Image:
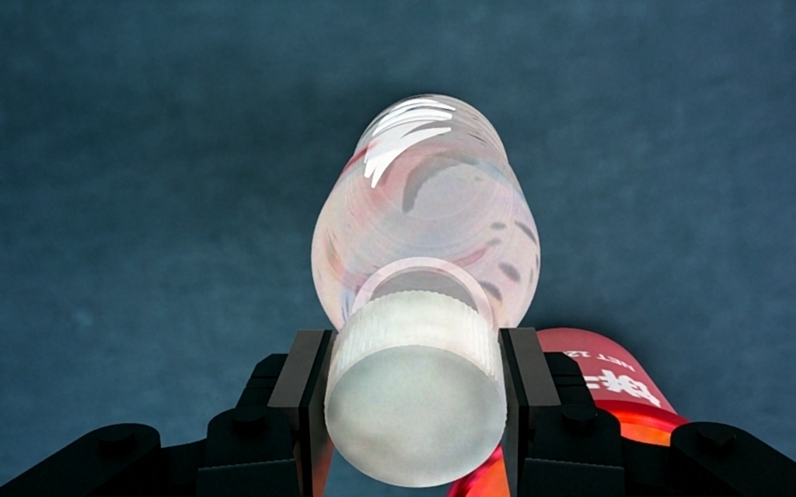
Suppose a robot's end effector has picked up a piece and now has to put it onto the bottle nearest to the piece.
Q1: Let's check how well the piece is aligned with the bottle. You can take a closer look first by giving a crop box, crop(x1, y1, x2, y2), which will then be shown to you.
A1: crop(260, 147, 610, 497)
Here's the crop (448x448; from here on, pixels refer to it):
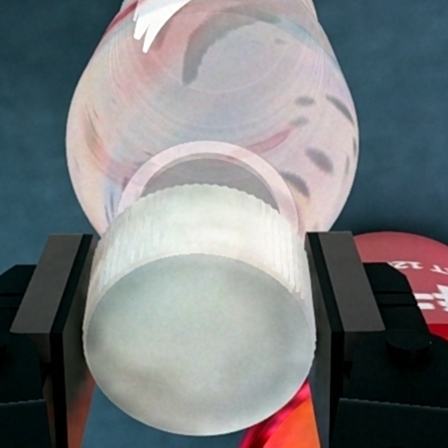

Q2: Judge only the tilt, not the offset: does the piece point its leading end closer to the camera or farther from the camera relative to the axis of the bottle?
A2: closer

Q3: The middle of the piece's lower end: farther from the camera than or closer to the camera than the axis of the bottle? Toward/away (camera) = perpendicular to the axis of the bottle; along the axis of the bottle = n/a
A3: closer

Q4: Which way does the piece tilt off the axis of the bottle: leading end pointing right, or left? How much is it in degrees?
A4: left, 1 deg

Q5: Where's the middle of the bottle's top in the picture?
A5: (206, 229)

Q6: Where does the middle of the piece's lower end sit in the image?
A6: (200, 276)

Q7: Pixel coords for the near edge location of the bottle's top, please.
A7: (212, 141)

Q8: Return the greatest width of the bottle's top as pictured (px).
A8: 183 px

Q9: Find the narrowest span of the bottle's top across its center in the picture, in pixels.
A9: 170 px

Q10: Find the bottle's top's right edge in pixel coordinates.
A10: (298, 234)

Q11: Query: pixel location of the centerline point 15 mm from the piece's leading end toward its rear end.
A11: (198, 337)

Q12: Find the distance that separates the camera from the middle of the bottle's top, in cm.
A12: 20.3 cm

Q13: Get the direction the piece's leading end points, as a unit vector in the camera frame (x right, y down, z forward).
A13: [0.03, -0.45, 0.89]

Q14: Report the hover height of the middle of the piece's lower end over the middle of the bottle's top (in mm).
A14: 28.7 mm

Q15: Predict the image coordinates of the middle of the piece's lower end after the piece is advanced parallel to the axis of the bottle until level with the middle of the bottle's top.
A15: (204, 211)
